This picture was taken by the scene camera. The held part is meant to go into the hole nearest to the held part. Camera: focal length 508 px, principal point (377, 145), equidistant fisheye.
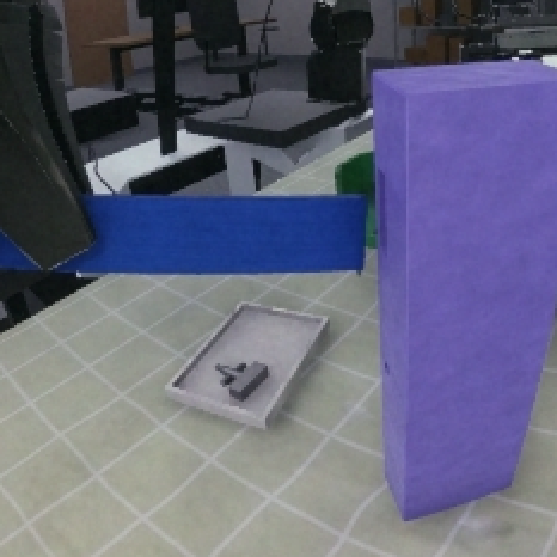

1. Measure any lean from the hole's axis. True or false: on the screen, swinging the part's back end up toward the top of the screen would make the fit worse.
True

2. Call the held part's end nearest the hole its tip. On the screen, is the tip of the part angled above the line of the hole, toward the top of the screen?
No

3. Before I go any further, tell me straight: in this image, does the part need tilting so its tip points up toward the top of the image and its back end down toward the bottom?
Yes

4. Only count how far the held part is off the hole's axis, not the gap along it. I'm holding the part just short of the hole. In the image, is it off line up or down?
down

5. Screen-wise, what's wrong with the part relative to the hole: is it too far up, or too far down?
It's too far down on the screen.

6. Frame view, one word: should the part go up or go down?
up

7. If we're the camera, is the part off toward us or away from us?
away from us
